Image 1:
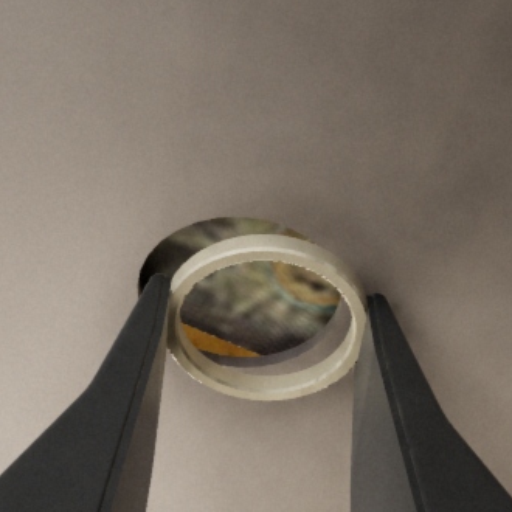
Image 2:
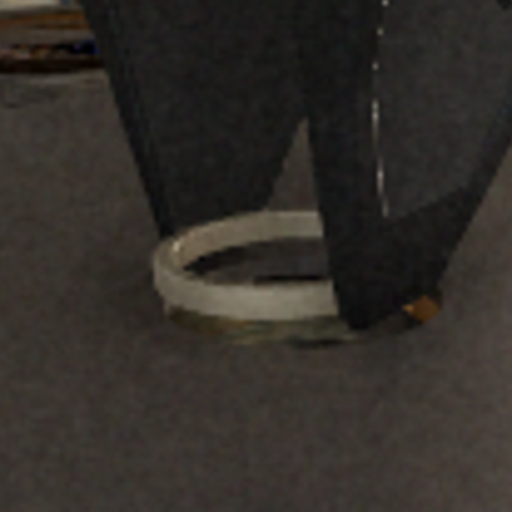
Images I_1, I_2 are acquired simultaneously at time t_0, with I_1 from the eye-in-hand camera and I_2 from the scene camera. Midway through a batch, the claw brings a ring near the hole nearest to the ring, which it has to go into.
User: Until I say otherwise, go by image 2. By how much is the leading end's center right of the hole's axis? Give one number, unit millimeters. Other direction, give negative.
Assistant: -1.5
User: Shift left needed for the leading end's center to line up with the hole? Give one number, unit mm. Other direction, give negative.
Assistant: -1.5
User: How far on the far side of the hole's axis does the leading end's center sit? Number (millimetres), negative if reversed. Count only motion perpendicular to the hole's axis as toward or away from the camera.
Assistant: 4.1
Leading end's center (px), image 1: [265, 313]
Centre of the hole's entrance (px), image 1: [239, 296]
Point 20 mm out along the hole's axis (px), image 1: [231, 401]
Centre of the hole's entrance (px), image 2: [304, 298]
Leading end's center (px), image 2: [289, 272]
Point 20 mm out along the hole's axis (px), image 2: [301, 120]
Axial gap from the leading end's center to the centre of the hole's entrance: 1.7 mm
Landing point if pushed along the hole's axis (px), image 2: [290, 287]
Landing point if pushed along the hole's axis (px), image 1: [266, 305]
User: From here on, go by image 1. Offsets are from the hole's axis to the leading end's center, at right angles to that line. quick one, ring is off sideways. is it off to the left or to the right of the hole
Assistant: to the right
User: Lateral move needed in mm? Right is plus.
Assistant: -4.1 mm
